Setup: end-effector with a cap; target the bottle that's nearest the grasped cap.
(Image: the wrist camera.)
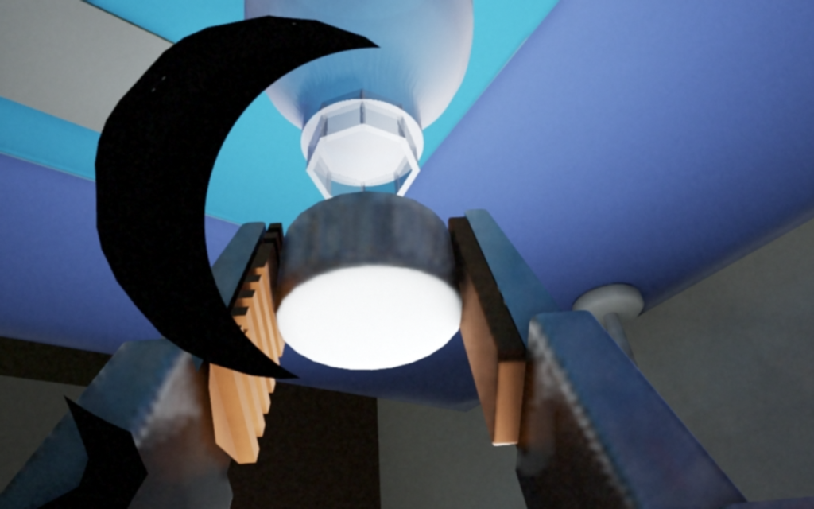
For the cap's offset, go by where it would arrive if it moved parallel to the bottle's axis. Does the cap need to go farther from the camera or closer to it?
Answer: Farther from the camera, by 5.2 mm.

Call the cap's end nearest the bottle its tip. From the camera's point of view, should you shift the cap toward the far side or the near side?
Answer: The far side

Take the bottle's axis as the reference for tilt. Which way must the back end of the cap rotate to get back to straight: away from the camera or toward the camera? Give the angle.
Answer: Away from the camera, 3°
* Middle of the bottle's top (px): x=363, y=170
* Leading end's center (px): x=368, y=250
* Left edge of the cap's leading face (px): x=283, y=252
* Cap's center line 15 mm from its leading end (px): x=370, y=320
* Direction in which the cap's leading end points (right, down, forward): [-0.08, -0.75, 0.65]
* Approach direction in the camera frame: [-0.07, -0.79, 0.61]

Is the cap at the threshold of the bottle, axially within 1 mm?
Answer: No
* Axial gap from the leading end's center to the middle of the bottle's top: 26.3 mm
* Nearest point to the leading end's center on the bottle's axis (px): x=366, y=267
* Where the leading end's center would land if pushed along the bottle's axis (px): x=365, y=152
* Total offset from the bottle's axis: 5.3 mm
